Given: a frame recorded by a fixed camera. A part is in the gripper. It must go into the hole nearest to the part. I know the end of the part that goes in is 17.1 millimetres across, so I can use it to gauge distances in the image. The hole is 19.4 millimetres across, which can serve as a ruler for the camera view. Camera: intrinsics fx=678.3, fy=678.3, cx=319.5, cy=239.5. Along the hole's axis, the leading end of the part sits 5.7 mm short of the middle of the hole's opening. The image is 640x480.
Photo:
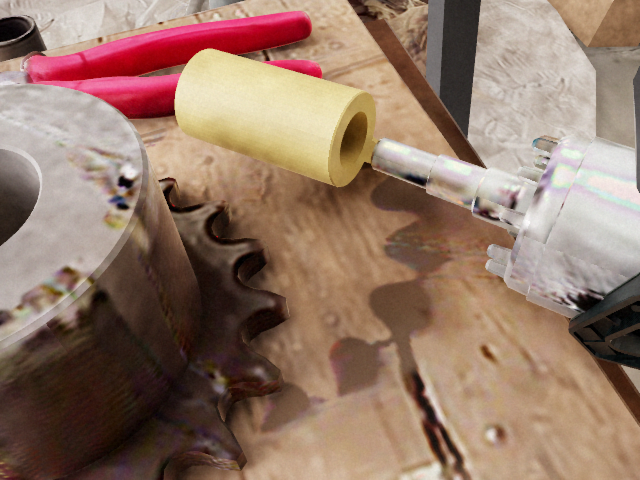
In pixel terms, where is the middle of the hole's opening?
[354, 140]
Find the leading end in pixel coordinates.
[377, 152]
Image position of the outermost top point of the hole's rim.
[363, 111]
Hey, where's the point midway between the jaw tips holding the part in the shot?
[612, 267]
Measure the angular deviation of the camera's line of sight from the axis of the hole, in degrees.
68
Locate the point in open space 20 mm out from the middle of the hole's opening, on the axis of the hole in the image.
[409, 157]
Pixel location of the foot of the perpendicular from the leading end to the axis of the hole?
[369, 145]
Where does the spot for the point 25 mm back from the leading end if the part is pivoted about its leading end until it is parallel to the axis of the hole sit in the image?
[446, 174]
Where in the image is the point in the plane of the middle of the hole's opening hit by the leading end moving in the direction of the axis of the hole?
[362, 147]
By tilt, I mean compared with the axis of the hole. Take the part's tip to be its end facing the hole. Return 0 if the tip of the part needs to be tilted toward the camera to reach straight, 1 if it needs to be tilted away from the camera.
1
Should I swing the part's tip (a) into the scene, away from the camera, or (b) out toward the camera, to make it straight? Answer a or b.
a
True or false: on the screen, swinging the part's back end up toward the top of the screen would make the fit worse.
False
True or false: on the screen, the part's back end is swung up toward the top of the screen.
False
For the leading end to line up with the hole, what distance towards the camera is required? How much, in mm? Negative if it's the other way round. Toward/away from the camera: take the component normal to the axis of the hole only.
8.9
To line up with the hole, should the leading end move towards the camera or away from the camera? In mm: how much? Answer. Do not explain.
8.9 mm towards
